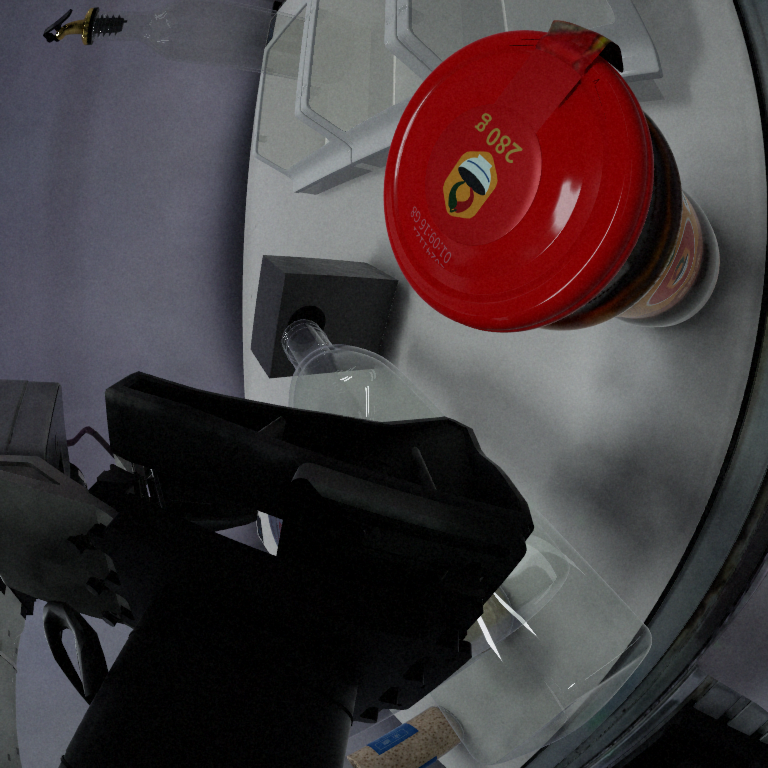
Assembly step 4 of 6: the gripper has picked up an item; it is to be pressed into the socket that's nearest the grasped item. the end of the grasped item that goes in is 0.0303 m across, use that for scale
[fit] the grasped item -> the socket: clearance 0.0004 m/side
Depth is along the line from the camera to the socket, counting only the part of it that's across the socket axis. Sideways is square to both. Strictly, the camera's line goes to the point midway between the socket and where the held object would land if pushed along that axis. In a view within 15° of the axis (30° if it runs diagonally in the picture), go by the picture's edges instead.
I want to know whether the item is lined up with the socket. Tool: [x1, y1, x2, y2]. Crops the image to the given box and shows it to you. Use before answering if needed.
[240, 260, 430, 450]
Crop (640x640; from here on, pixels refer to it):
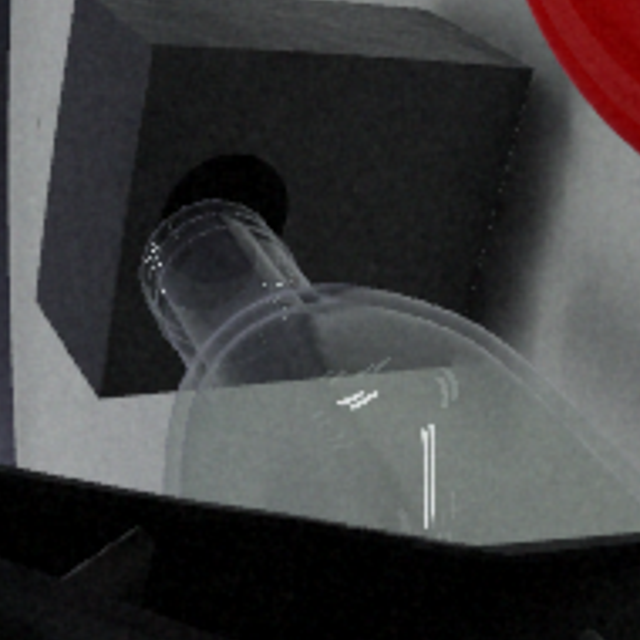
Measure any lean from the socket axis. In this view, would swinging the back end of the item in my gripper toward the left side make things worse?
Yes
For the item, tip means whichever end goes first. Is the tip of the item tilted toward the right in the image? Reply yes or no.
yes
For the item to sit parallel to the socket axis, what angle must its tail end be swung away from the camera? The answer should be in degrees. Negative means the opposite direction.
6
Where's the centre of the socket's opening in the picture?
(224, 219)
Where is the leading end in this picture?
(206, 262)
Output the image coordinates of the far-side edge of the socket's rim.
(262, 260)
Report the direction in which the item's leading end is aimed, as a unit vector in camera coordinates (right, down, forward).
[-0.45, -0.51, 0.73]
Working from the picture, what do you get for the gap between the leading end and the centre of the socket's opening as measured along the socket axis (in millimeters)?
11
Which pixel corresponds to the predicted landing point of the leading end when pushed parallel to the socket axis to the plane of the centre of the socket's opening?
(186, 240)
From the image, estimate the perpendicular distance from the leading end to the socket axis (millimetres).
10
